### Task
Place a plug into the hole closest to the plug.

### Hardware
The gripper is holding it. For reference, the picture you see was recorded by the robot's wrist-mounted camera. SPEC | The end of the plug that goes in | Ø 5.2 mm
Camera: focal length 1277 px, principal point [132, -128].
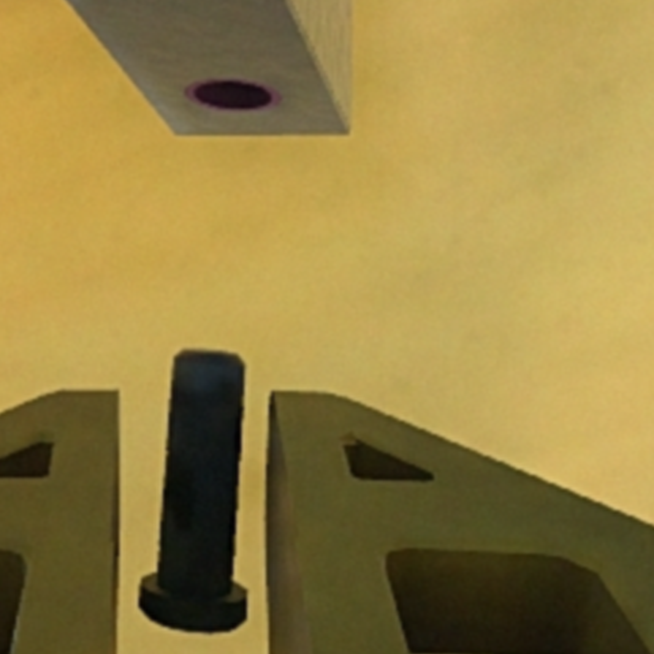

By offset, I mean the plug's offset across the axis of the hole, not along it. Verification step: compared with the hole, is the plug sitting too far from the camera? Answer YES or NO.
NO
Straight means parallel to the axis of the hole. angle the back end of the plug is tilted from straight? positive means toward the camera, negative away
-14.4°
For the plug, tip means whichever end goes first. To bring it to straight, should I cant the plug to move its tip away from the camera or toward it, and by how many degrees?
Tip away from the camera, 14.4°
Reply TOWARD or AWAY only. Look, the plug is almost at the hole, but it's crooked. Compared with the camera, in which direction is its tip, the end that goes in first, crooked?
TOWARD
